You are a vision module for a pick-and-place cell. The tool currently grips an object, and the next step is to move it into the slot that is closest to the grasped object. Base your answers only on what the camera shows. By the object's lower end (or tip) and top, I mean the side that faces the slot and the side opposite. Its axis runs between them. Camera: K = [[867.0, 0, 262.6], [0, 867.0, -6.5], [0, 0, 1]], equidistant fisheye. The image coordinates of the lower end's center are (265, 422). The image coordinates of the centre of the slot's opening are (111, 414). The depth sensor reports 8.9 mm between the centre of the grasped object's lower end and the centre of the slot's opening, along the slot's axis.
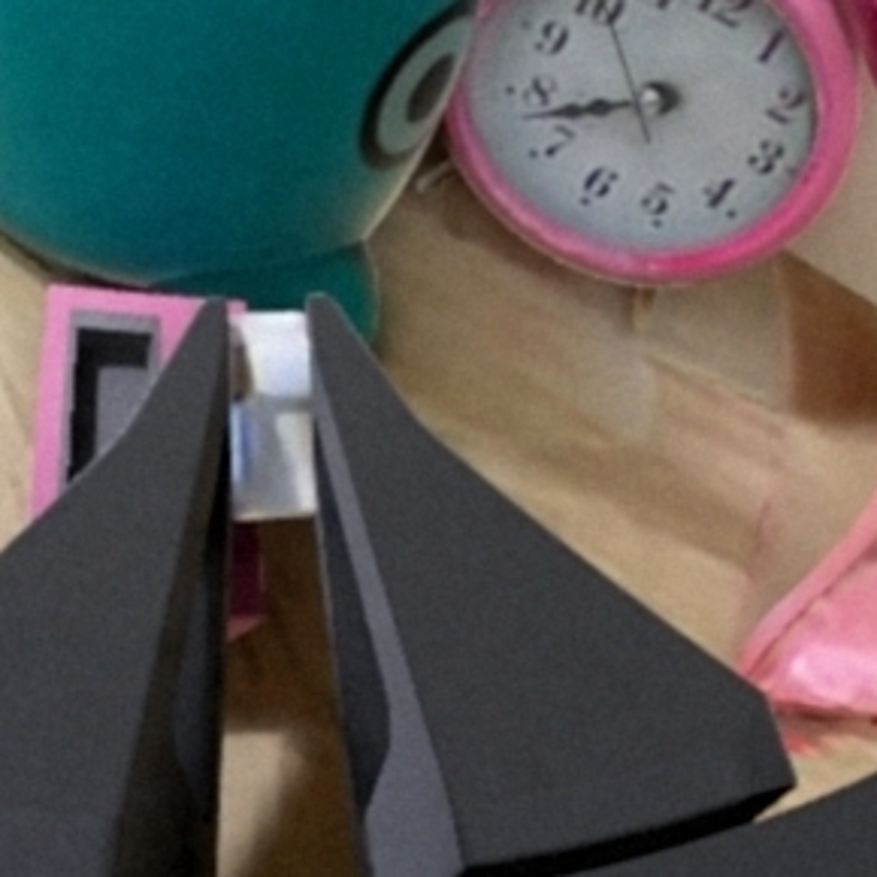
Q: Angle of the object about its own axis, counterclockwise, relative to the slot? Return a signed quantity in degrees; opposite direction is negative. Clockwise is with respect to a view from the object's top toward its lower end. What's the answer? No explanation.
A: 2

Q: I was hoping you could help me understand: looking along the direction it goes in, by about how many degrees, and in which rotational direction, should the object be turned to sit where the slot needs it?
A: 2° clockwise

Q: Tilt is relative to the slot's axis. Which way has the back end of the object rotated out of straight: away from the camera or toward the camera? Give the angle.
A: Toward the camera, 12°
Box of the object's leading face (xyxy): [222, 329, 310, 519]
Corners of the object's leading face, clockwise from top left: (222, 330), (295, 329), (310, 515), (231, 519)
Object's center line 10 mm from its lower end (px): (276, 406)
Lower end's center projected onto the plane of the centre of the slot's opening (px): (250, 444)
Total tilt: 12°
